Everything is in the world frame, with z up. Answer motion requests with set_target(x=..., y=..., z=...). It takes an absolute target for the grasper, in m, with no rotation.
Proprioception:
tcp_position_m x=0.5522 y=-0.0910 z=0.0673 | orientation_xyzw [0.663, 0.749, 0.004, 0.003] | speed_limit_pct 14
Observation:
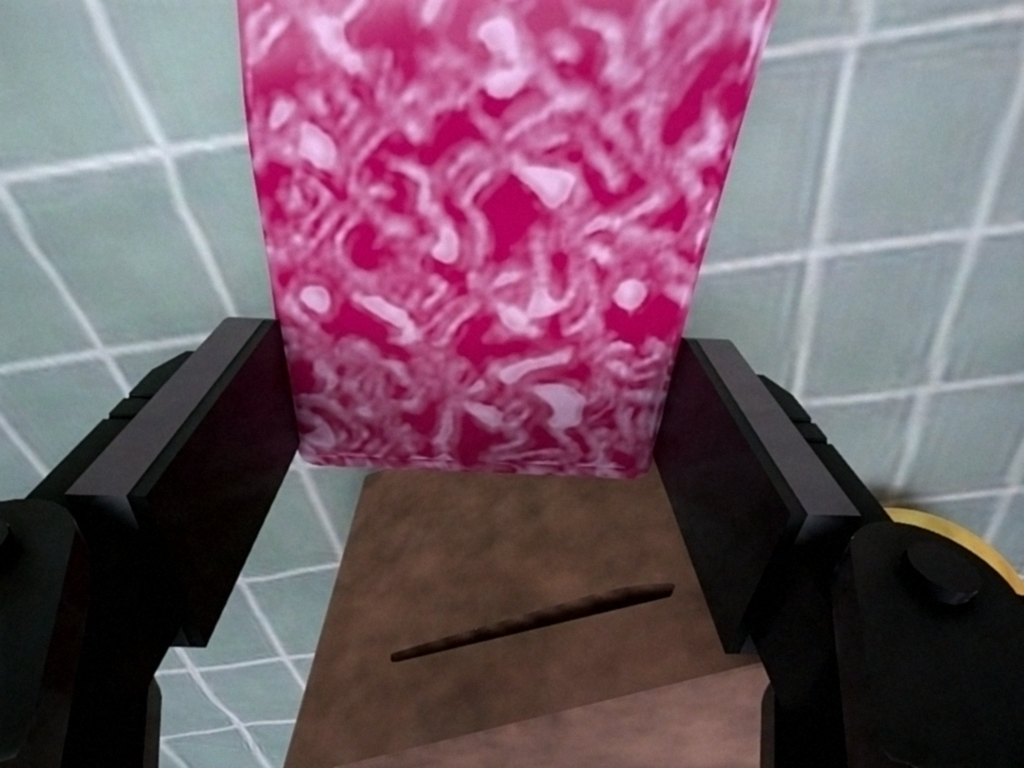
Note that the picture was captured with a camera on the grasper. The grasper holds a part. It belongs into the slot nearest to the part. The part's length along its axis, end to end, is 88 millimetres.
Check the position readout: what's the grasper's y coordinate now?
-0.0910
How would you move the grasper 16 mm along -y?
set_target(x=0.5522, y=-0.1070, z=0.0673)
